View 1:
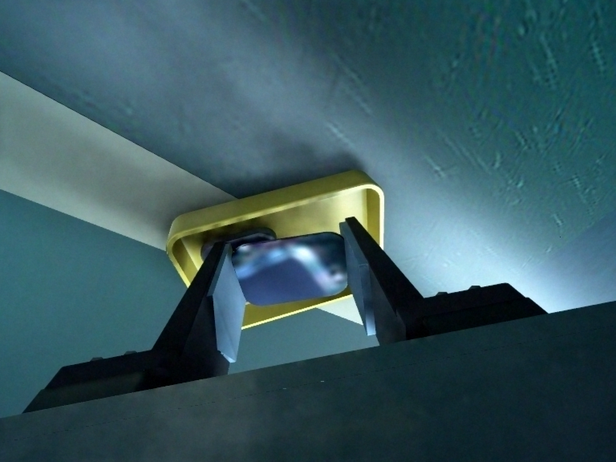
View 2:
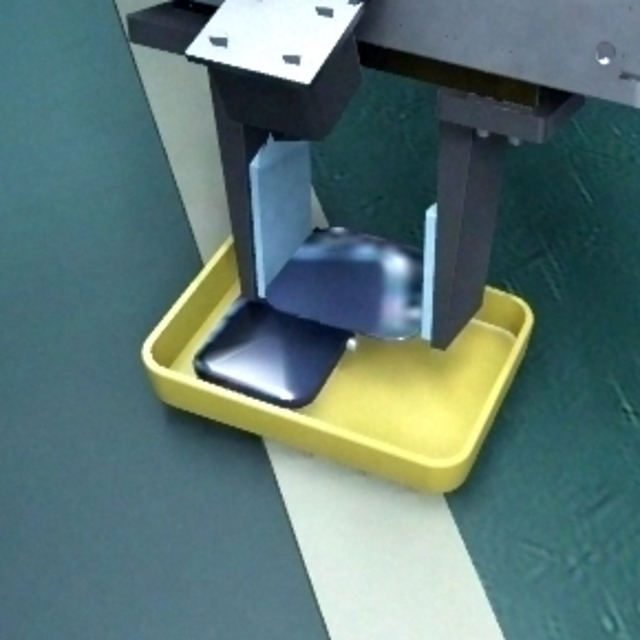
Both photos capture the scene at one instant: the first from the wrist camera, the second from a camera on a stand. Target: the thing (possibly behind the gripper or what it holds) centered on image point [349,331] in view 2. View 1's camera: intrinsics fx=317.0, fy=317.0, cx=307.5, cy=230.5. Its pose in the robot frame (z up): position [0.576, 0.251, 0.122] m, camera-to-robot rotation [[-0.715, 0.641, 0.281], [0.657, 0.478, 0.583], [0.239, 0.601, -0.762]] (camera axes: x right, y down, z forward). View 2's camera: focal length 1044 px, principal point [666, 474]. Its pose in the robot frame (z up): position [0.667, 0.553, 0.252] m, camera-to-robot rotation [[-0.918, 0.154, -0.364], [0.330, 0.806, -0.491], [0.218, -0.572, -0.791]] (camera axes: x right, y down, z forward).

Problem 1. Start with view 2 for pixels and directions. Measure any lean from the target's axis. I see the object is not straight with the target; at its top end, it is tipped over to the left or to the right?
It is tipped to the left.
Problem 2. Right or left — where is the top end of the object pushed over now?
It is pushed over to the left.
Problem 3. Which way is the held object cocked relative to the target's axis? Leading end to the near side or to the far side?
Near side
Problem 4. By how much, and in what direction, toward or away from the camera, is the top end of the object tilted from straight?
4° away from the camera
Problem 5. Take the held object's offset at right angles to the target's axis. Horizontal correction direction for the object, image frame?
left
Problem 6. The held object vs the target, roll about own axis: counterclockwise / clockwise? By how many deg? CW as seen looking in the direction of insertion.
2° clockwise
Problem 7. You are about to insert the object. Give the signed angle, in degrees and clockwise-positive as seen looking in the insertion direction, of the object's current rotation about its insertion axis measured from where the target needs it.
+2°
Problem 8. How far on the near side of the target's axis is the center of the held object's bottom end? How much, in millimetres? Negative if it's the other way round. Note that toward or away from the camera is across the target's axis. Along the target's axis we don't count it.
-8.1
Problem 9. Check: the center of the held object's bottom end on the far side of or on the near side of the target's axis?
Far side
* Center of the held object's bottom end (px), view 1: [292, 269]
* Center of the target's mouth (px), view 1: [290, 267]
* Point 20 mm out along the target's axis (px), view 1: [300, 299]
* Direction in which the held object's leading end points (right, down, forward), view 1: [-0.11, -0.62, 0.77]
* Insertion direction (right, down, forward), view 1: [-0.24, -0.60, 0.76]
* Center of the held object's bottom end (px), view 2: [363, 285]
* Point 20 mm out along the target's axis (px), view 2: [348, 281]
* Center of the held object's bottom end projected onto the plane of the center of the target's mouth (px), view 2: [364, 311]
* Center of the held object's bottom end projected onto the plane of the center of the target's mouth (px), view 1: [288, 253]
